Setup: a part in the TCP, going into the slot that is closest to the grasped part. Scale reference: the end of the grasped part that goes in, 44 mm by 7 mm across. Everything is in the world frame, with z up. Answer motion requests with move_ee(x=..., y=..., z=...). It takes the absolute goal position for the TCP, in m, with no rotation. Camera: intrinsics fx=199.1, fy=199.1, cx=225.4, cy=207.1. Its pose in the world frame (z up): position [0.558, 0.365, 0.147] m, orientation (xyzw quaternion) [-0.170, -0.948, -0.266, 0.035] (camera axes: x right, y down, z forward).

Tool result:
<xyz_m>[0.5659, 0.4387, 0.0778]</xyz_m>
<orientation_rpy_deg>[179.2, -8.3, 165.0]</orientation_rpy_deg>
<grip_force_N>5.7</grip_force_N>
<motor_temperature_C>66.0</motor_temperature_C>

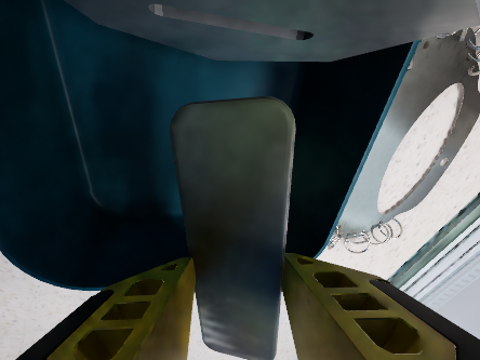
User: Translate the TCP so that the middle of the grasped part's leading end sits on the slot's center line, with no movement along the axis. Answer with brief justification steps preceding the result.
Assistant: Now at [0.5659, 0.4387, 0.0778]
Move by [-0.0002, 0.0001, -0.0002]
x: 0.5659 - 0.0002 = 0.5657
y: 0.4387 + 0.0001 = 0.4388
z: 0.0778 - 0.0002 = 0.0776
Answer: move_ee(x=0.5657, y=0.4388, z=0.0776)
